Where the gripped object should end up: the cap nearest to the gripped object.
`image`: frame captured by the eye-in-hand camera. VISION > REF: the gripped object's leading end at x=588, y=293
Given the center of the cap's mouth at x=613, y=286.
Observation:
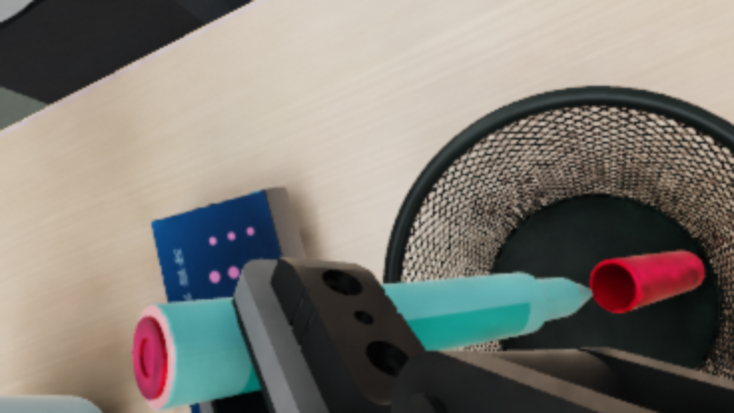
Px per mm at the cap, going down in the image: 3.4
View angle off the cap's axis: 33 degrees
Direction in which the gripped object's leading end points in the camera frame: [0.76, 0.02, 0.65]
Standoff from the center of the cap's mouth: 6.0 mm
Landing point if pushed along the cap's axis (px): x=599, y=290
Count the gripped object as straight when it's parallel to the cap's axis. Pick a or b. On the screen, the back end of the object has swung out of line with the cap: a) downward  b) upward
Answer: b
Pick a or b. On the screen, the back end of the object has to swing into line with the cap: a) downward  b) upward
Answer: a
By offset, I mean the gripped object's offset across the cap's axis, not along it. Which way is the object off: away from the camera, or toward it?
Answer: away
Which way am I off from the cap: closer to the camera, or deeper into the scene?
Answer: Deeper into the scene.
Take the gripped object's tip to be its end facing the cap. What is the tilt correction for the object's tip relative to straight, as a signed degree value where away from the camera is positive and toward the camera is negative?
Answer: -7°
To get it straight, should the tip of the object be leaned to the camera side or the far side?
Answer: Lean it 7° to the camera side.
